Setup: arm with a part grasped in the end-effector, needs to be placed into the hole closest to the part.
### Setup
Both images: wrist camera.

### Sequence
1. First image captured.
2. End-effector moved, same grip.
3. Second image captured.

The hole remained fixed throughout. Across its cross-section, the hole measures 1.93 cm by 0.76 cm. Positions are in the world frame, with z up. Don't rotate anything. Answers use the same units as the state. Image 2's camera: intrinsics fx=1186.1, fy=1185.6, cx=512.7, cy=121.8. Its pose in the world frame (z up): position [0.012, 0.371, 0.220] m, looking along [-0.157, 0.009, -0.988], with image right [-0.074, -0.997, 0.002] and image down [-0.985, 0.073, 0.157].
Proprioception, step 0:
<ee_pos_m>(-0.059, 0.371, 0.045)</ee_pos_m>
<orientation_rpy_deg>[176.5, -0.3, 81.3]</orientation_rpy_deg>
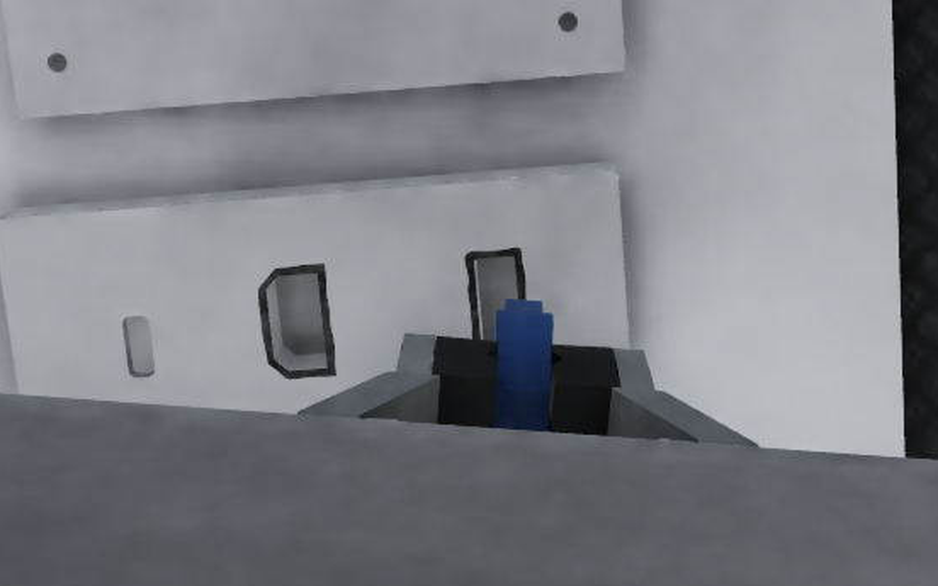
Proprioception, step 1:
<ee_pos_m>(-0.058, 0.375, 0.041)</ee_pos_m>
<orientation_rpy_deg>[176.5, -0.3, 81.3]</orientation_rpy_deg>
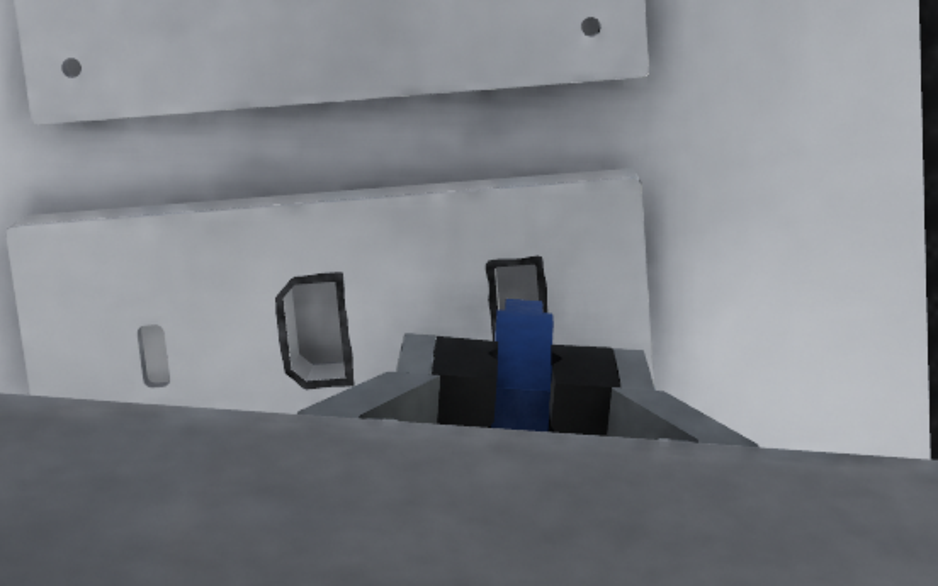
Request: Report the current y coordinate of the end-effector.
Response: 0.375 m
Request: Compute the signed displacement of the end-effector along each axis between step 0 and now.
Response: (0.001, 0.004, -0.004)
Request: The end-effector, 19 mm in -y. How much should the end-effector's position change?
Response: (0.000, -0.019, 0.000)
